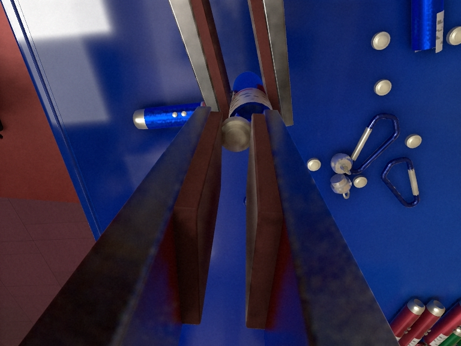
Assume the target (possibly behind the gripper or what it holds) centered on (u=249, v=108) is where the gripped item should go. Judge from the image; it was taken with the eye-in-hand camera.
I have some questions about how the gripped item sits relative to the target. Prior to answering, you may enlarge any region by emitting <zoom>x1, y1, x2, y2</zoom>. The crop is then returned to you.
<zoom>200, 70, 300, 170</zoom>
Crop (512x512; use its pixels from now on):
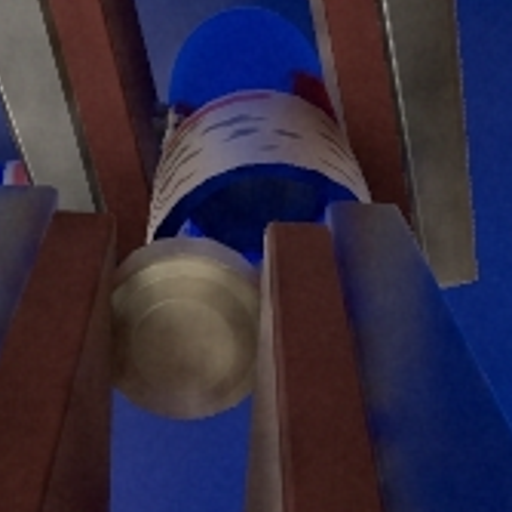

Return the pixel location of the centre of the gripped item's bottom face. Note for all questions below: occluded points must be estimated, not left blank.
(186, 317)

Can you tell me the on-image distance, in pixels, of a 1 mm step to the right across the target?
15.2

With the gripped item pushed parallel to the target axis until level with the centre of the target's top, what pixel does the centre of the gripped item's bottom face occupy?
(194, 188)

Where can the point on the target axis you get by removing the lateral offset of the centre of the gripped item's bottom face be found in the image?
(260, 324)
